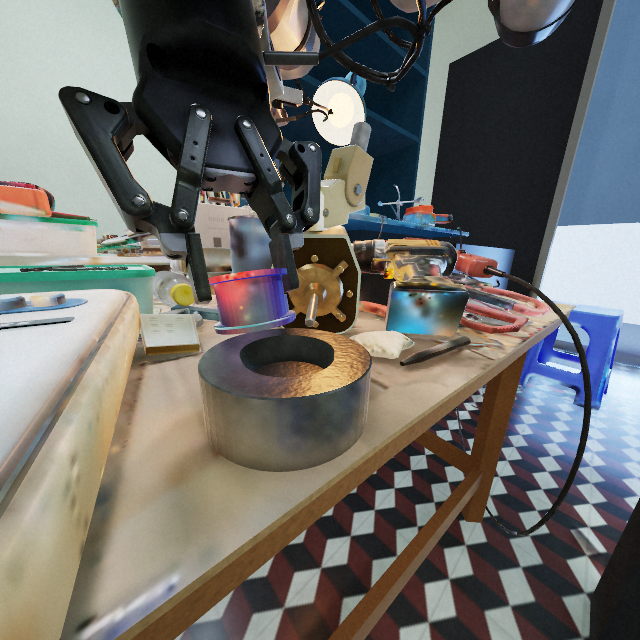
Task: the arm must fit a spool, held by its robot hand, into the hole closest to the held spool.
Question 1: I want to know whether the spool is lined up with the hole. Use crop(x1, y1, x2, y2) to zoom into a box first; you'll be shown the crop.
crop(170, 260, 380, 470)
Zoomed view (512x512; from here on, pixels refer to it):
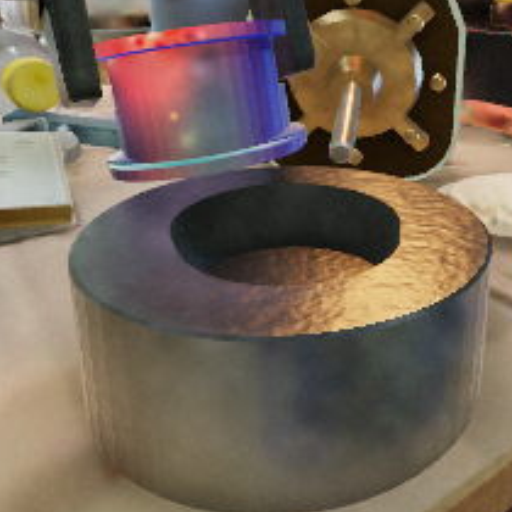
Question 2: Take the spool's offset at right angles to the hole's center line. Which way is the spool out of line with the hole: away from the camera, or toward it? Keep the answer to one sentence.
It is out of line away from the camera.
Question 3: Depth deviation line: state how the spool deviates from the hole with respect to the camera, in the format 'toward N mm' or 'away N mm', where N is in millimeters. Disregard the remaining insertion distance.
away 30.0 mm
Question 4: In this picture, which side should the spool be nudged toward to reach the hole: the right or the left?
It should be nudged toward the right.
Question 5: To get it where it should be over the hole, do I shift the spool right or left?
right
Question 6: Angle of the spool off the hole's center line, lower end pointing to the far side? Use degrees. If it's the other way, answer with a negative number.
-8.3
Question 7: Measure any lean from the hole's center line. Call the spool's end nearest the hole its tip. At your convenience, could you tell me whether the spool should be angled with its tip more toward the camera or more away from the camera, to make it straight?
Away
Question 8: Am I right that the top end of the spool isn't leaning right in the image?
Yes
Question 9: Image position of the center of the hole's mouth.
(289, 224)
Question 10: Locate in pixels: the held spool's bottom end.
(212, 157)
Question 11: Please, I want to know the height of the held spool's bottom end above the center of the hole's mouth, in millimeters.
8.4 mm
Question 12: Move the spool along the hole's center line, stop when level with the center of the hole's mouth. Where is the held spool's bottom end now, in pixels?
(213, 186)
